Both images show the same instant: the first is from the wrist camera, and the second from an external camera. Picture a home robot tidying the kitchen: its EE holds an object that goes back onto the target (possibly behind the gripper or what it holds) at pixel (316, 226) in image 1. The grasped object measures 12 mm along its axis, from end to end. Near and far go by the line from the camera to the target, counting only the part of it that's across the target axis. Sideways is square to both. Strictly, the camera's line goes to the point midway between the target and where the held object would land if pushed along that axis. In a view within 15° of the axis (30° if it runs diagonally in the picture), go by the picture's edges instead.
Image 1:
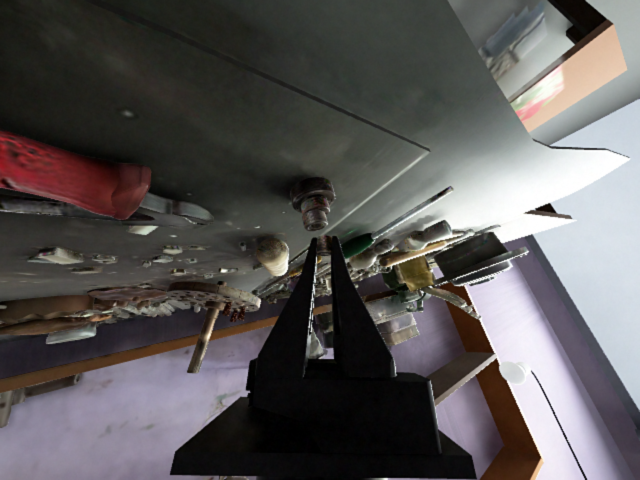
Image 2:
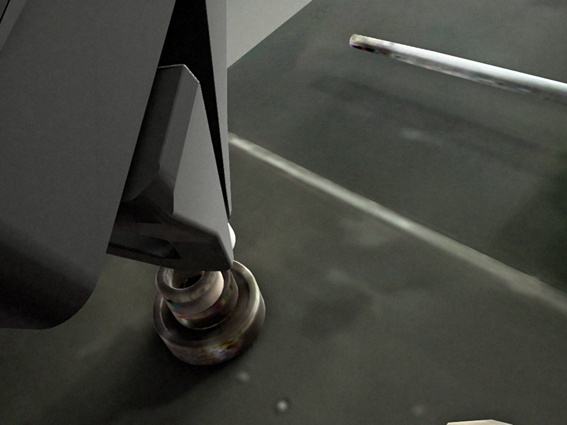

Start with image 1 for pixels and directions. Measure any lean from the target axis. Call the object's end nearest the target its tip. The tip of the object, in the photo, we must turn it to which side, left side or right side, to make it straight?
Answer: left
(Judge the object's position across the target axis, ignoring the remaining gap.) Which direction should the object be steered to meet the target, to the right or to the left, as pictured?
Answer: It should be steered to the left.
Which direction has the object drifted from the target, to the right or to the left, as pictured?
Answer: It has drifted to the right.
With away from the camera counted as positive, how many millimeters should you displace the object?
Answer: -9.1 mm
